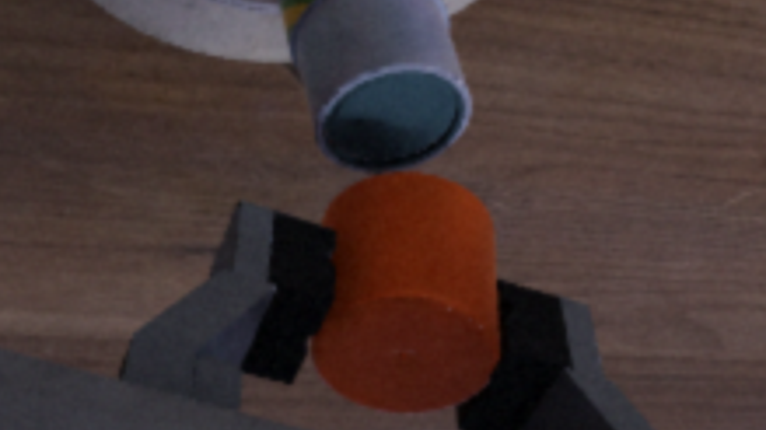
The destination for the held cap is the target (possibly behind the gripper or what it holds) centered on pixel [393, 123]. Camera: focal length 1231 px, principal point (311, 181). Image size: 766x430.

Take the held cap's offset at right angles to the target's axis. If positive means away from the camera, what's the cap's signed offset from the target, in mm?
+11.2 mm
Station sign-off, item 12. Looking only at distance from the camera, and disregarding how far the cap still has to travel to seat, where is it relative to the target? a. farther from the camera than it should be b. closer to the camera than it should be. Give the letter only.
a
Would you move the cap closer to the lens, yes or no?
Yes
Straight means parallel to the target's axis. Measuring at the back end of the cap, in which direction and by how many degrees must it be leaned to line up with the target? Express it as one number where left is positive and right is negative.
-12°
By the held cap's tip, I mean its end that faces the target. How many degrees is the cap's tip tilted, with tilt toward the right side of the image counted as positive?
12°
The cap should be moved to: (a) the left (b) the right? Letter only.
b
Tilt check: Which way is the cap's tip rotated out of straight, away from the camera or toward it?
The tip is rotated 10° away from the camera.
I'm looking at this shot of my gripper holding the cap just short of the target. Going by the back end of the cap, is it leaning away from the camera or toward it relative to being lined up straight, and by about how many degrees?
Toward the camera, 10°
